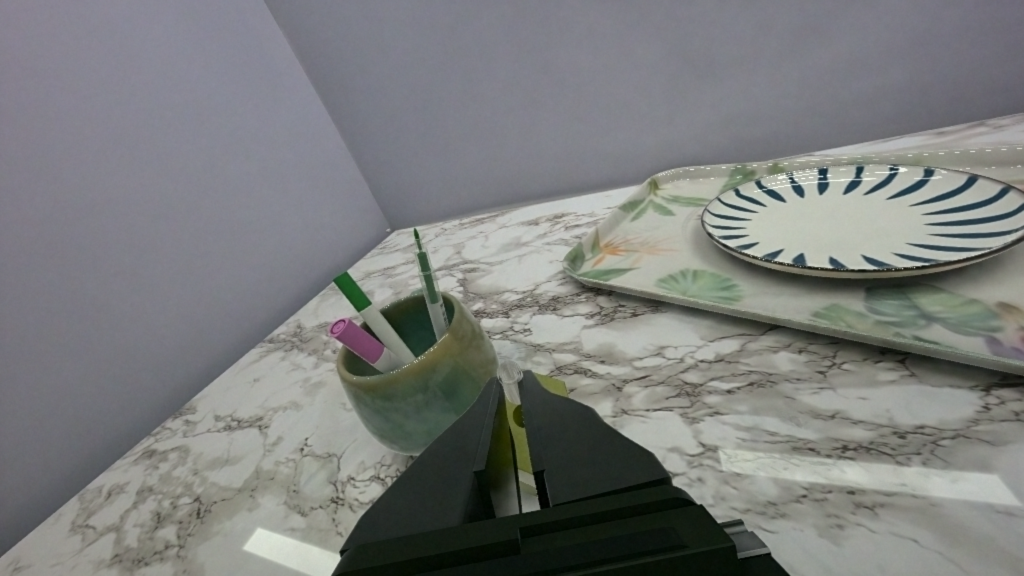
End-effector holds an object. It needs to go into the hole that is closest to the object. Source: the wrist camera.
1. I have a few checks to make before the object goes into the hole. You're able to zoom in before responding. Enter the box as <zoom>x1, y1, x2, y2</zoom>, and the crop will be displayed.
<zoom>480, 300, 610, 430</zoom>
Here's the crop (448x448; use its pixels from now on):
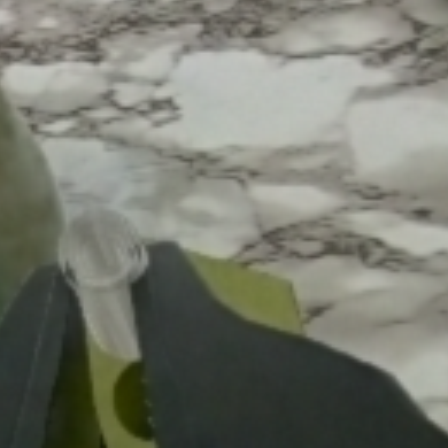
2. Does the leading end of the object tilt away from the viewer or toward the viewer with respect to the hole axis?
away
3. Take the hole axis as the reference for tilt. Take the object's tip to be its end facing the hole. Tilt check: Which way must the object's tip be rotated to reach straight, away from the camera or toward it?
The tip must be rotated 13° toward the camera.
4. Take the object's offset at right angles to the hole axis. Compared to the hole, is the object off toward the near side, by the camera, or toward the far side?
Toward the near side, 1.7 mm.
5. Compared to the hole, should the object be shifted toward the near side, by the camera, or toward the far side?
Toward the far side, 1.7 mm.
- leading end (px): [129, 320]
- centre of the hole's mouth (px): [155, 397]
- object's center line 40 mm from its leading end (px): [99, 251]
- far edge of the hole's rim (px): [142, 356]
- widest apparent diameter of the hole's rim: 88 px
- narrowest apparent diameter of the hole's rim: 85 px
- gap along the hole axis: 0.0338 m
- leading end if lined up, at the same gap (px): [128, 308]
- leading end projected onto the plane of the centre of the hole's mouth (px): [156, 407]
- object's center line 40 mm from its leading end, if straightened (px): [83, 170]
